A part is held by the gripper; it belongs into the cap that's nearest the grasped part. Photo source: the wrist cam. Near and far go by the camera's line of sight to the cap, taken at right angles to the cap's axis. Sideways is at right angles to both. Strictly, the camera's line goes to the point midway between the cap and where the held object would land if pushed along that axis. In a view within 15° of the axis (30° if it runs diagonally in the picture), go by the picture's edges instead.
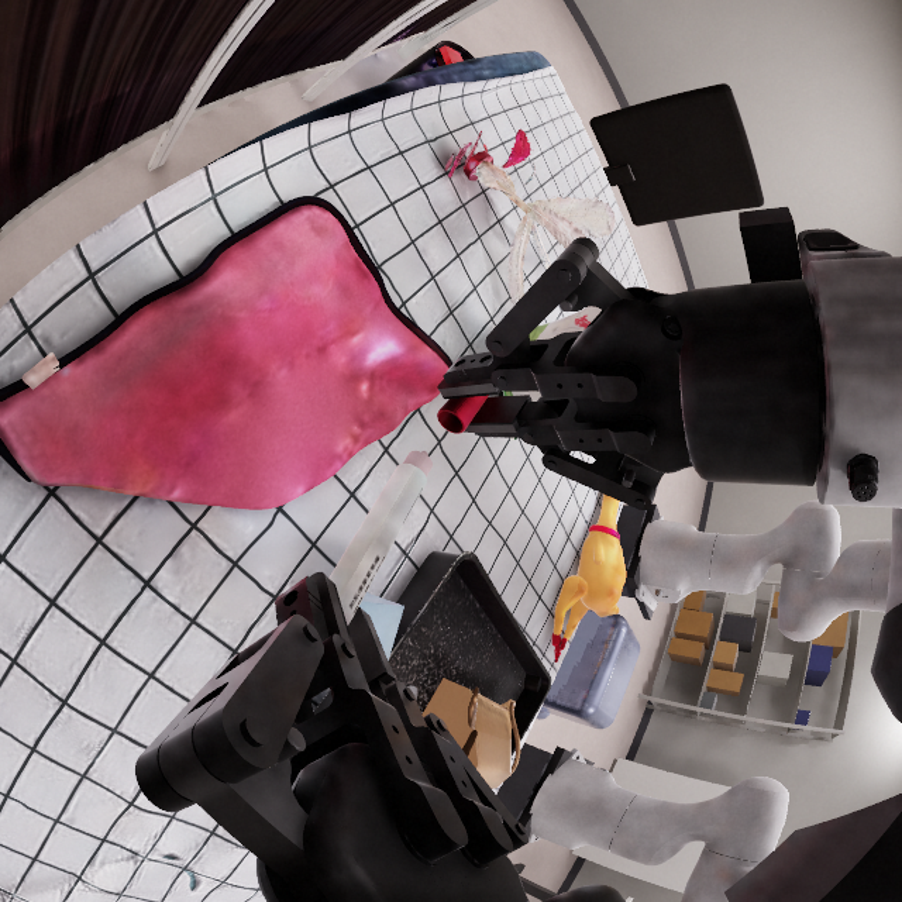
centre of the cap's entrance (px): (450, 422)
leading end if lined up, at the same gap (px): (424, 454)
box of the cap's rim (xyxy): [438, 411, 462, 432]
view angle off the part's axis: 51 deg
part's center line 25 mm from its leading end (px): (402, 490)
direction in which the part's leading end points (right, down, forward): [0.36, -0.67, 0.65]

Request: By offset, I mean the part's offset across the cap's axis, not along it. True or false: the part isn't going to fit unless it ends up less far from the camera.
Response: False

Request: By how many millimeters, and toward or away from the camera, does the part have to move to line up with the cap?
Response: 2.8 mm away from the camera.

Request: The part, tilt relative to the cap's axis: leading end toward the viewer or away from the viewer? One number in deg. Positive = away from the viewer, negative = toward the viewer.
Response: 9

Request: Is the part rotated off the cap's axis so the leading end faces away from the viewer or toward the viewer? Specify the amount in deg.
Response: away, 9 deg
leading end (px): (425, 451)
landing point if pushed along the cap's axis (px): (451, 418)

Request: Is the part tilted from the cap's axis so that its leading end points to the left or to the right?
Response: left

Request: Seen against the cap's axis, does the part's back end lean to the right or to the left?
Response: right
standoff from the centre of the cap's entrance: 24.1 mm
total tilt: 11 deg
